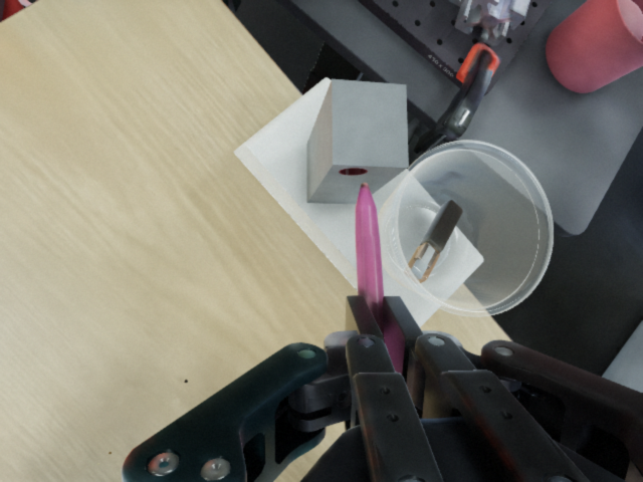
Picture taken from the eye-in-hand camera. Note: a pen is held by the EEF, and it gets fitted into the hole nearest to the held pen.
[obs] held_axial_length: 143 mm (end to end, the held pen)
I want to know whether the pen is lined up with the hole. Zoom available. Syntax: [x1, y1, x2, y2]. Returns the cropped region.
[300, 150, 410, 260]
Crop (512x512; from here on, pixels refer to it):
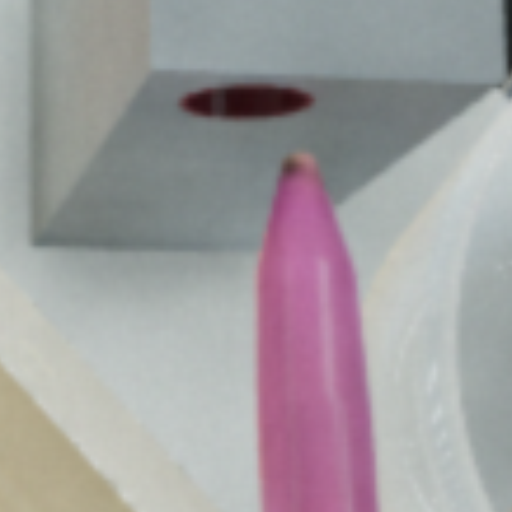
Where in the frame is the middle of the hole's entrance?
(246, 102)
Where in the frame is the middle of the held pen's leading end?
(298, 155)
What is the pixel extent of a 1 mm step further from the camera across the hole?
2.7
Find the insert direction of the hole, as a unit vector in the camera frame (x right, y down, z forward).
[-0.01, -0.99, 0.11]
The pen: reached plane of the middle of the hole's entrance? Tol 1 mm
no
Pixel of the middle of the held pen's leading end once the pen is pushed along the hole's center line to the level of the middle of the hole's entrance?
(297, 101)
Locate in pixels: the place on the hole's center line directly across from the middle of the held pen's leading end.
(247, 157)
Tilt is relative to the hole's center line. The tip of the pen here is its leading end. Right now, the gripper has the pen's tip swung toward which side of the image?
Left
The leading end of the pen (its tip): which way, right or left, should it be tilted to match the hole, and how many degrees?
Right, 2°
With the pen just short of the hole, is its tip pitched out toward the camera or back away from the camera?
Back away from the camera
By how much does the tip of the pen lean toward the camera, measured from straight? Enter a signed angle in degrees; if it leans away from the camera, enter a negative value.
-15°
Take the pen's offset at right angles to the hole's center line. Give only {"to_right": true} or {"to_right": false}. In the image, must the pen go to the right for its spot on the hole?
{"to_right": false}
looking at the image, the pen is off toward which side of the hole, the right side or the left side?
the right side
